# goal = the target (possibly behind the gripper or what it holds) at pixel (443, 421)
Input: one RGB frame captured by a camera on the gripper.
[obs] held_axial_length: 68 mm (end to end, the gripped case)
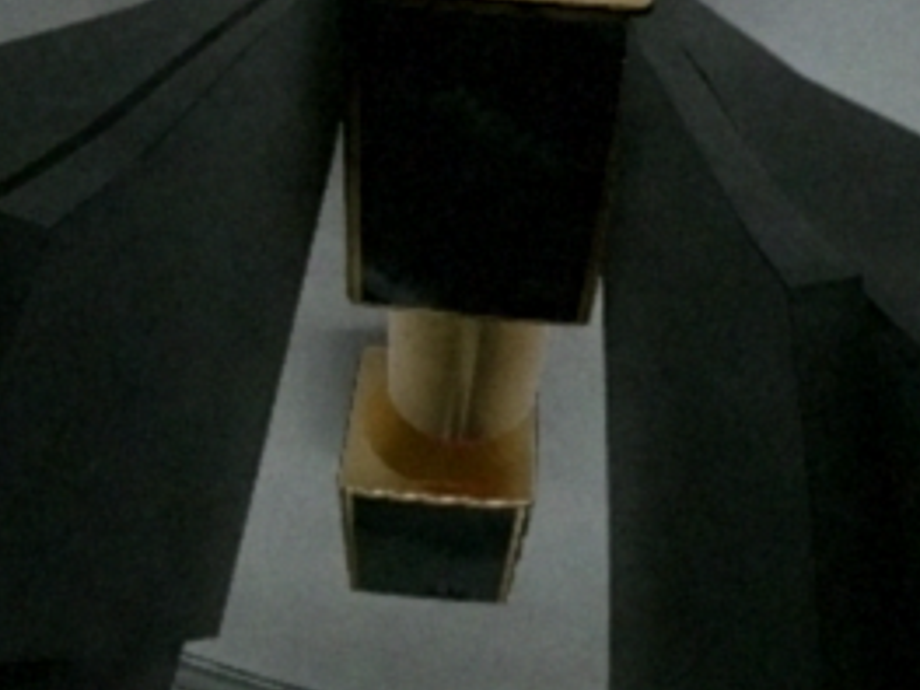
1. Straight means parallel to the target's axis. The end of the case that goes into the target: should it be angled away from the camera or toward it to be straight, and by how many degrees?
Away from the camera, 2°

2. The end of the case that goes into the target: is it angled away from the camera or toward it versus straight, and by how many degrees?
Toward the camera, 2°

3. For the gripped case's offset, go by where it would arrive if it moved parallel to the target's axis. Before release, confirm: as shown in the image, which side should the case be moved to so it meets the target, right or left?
Left

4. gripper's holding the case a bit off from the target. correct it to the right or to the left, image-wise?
to the left

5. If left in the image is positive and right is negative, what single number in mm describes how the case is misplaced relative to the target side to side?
-2 mm
